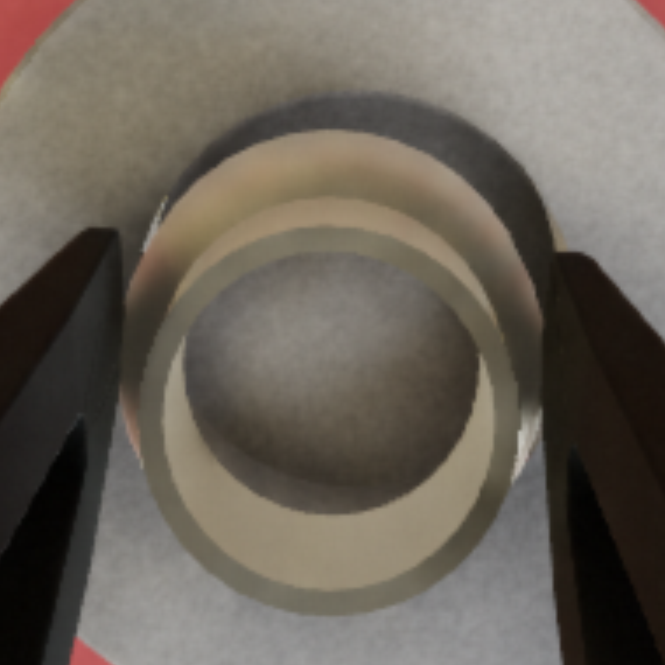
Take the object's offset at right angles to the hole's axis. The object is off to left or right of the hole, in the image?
Left
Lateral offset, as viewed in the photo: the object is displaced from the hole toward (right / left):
Left
